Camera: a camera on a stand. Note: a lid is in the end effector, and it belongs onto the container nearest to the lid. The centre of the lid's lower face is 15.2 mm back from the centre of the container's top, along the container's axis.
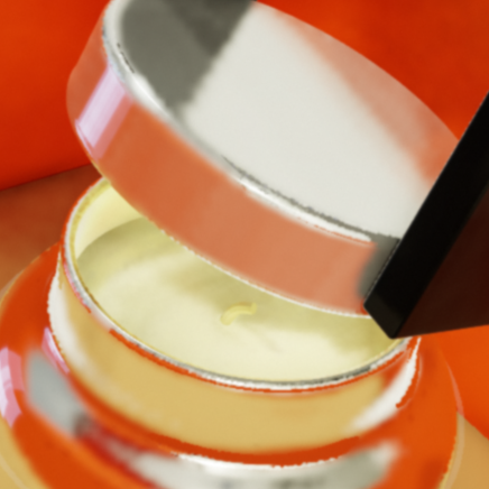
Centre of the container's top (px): (248,254)
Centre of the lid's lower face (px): (261,174)
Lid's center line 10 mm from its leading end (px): (292,120)
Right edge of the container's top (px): (433,295)
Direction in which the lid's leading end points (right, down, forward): [-0.45, 0.74, 0.50]
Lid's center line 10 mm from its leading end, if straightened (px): (273,118)
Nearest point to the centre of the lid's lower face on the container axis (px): (265,176)
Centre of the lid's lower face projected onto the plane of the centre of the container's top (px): (244,252)

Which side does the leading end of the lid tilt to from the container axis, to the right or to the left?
Left

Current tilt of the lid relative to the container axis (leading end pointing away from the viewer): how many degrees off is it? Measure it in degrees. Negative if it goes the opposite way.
-8

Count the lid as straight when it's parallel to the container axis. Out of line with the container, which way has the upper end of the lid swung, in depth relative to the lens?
Away from the lens
